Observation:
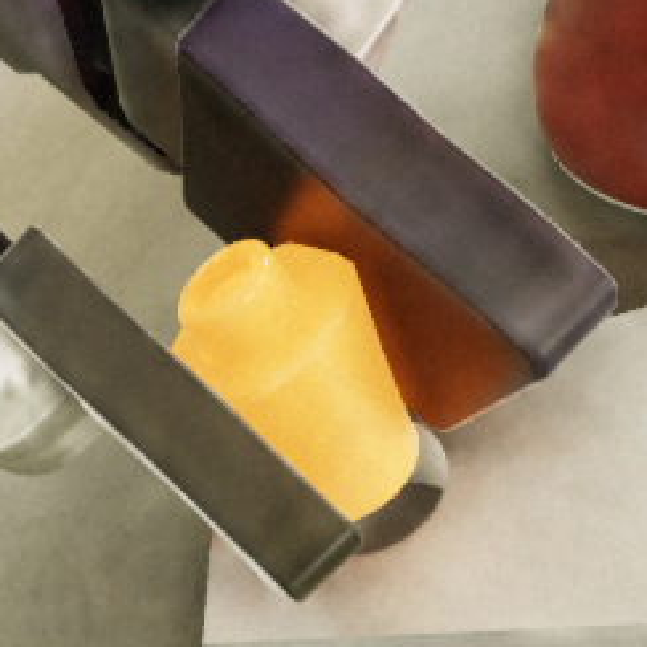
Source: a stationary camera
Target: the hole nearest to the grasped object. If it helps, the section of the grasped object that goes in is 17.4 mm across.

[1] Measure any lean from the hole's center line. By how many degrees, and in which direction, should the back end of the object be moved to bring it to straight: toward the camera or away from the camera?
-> 6°, toward the camera
